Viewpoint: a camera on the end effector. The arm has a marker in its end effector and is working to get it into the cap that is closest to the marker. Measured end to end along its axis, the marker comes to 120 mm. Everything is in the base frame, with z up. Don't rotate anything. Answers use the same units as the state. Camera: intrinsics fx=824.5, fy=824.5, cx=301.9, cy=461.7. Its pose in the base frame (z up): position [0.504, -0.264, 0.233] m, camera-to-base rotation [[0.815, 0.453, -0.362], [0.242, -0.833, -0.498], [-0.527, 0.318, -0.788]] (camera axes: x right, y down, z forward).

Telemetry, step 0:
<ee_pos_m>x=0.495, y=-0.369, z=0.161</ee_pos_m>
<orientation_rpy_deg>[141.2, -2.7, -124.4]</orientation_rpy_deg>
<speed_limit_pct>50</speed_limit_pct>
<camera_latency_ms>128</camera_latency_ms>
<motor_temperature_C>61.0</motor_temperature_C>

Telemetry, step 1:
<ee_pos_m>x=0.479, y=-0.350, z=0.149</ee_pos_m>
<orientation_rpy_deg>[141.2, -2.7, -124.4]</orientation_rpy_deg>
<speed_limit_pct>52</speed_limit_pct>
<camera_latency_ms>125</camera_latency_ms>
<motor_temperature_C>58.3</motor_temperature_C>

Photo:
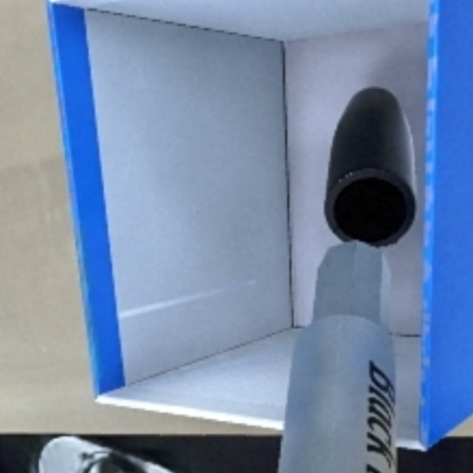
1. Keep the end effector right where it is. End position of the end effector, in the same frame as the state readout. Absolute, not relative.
x=0.479, y=-0.350, z=0.149
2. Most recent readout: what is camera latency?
125 ms
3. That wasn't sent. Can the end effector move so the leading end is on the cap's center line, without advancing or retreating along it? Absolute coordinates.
x=0.482, y=-0.349, z=0.148
